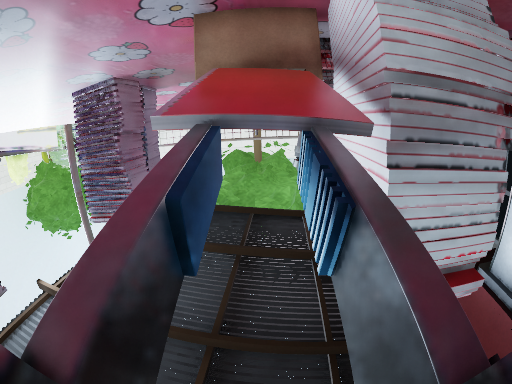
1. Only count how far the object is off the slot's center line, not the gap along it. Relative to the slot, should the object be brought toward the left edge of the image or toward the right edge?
It should be brought toward the left edge.
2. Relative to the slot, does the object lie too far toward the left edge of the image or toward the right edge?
It lies too far toward the right edge.
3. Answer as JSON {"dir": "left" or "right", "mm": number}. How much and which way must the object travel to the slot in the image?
{"dir": "left", "mm": 1.6}
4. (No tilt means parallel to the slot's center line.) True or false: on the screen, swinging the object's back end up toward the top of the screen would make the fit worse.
False
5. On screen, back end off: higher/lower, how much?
Lower, 19.9°
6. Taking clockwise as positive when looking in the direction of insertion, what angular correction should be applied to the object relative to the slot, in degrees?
-4.5°
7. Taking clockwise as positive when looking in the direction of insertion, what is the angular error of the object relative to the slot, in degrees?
4.5°
